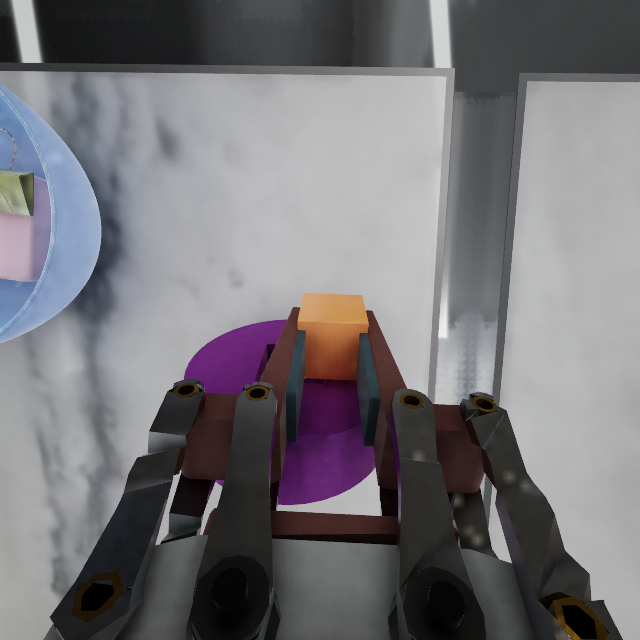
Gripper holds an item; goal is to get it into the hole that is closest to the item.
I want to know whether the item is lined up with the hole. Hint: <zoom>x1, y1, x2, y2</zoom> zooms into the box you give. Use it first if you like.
<zoom>210, 240, 450, 480</zoom>
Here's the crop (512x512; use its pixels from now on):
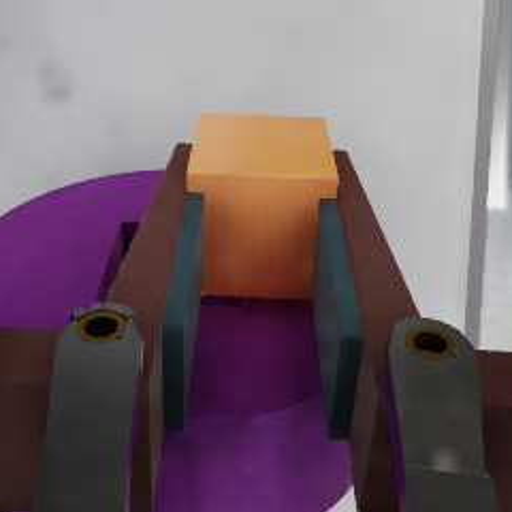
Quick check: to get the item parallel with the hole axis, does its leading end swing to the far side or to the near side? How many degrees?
near side, 1 degree
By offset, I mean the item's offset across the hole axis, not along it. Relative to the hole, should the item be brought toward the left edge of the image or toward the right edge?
It should be brought toward the left edge.
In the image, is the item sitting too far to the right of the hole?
Yes
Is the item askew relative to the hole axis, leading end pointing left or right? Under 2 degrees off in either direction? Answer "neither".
neither
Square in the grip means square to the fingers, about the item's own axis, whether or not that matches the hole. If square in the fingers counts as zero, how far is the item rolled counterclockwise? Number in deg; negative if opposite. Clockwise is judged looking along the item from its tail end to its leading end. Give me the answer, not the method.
0
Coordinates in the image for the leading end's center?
(256, 257)
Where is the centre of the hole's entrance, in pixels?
(177, 260)
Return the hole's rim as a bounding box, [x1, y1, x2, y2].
[95, 222, 245, 306]
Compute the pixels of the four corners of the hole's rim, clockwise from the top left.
(121, 222), (245, 226), (244, 306), (95, 301)
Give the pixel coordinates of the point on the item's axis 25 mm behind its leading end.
(262, 151)
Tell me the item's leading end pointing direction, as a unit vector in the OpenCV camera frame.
[-0.03, 0.90, 0.44]
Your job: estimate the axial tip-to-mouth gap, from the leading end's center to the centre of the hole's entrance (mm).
2.1 mm
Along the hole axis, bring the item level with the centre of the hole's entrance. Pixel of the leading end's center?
(256, 265)
